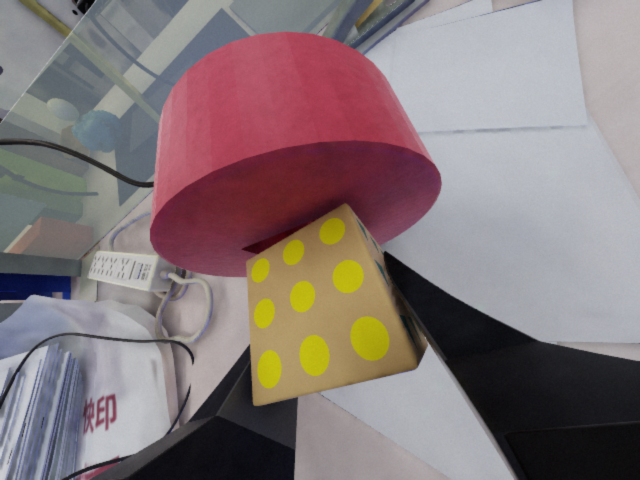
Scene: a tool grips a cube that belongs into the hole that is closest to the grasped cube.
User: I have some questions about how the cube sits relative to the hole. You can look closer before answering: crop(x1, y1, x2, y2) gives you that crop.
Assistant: crop(130, 140, 470, 480)
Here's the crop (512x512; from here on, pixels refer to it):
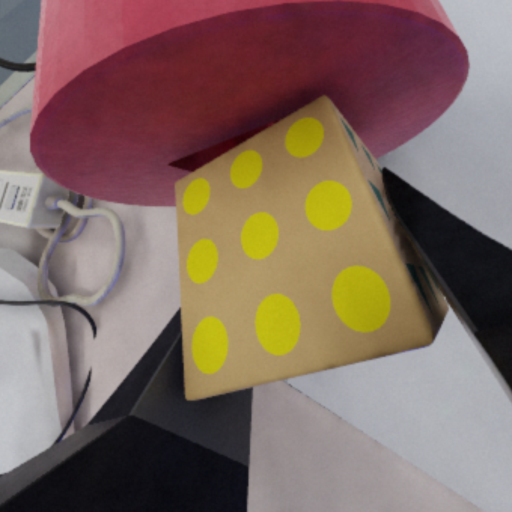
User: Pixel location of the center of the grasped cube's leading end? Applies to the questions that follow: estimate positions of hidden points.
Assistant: [287, 169]
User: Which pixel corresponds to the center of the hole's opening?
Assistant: [271, 156]
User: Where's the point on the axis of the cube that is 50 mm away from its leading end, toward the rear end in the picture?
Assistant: [331, 318]
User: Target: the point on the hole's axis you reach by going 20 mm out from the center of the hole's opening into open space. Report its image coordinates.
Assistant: [282, 202]
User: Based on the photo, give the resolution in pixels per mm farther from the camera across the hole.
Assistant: 0.8
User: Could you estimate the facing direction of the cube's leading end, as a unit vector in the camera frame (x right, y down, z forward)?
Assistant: [-0.24, -0.82, 0.52]
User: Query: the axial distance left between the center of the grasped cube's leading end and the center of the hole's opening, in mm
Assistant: 10.0 mm
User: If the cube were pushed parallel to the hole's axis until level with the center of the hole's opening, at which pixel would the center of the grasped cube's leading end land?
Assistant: [282, 145]
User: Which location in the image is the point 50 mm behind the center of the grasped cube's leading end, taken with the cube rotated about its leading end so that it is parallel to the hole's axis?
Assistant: [324, 316]
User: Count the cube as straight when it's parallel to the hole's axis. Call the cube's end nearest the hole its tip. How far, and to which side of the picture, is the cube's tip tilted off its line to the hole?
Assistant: 2° to the left
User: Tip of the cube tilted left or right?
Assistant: Left
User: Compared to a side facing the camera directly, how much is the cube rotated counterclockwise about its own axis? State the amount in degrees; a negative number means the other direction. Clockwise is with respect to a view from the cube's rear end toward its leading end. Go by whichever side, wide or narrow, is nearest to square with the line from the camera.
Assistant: 23
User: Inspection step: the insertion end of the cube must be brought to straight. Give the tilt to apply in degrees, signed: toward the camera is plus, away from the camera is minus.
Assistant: 11°
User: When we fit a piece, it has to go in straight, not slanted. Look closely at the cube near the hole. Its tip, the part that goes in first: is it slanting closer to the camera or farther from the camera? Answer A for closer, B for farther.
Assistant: B
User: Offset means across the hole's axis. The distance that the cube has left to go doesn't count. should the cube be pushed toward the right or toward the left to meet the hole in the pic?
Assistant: toward the left
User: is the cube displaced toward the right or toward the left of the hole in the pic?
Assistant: toward the right
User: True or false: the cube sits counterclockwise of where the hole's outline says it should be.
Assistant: True.
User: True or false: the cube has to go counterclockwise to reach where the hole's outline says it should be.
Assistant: False.
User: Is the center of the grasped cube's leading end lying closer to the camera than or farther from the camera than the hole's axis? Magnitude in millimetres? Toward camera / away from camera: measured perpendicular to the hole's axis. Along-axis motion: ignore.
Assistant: closer, 9.9 mm
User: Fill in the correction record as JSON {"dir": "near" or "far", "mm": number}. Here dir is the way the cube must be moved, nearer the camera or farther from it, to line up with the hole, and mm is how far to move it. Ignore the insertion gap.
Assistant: {"dir": "far", "mm": 9.9}
